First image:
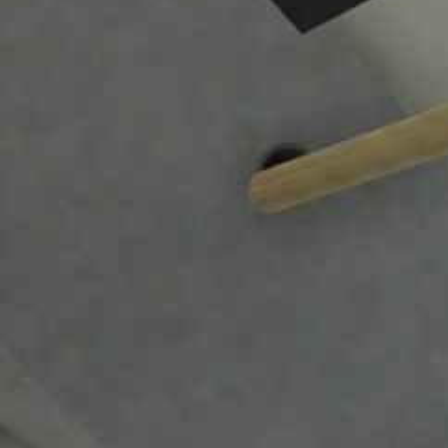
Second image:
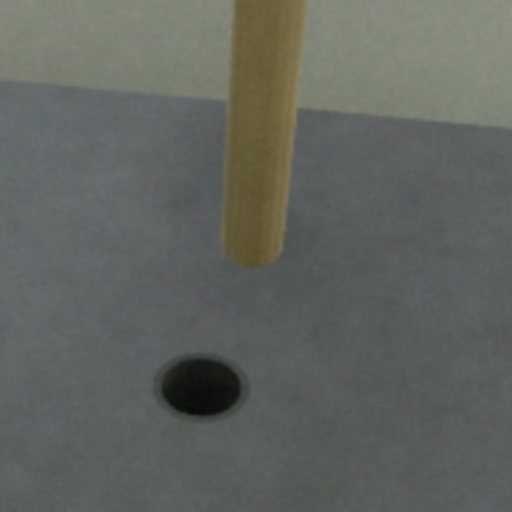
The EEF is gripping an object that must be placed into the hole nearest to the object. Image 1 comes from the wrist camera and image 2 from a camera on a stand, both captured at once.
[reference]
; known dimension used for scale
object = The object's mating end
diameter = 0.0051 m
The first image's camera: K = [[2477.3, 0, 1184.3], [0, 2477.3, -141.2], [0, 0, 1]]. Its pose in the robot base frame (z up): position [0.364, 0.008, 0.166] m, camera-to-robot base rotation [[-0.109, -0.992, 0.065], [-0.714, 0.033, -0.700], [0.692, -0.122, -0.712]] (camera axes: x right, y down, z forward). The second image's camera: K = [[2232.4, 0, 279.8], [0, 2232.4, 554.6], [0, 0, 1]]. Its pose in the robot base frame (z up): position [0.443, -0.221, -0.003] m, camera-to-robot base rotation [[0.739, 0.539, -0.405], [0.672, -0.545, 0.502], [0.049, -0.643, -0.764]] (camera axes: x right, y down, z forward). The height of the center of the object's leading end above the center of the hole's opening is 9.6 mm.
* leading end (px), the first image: (264, 192)
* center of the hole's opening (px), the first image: (287, 174)
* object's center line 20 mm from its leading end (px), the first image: (360, 159)
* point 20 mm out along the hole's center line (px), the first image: (360, 169)
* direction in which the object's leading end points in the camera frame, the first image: [-0.77, 0.27, 0.58]
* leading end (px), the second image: (251, 247)
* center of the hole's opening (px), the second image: (201, 387)
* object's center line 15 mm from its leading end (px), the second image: (260, 128)
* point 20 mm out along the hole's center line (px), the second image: (207, 200)
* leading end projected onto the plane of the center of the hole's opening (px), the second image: (246, 333)
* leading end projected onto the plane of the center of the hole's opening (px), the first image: (230, 195)
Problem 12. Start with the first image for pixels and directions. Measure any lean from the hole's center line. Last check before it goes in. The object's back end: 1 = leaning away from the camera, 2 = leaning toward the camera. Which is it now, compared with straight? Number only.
1
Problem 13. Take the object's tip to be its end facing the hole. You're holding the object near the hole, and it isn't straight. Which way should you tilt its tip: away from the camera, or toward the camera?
away
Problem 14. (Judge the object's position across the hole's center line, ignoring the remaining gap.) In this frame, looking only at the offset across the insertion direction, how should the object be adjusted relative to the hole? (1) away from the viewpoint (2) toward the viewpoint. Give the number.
1
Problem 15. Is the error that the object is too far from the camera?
No
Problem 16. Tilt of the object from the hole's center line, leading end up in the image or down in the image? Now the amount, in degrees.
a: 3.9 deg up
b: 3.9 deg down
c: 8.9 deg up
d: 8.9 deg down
d
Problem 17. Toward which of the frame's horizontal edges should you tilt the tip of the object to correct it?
Toward the top edge
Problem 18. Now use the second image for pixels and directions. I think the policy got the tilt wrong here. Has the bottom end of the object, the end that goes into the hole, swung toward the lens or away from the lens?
away
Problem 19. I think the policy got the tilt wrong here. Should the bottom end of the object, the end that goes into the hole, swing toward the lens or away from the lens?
toward
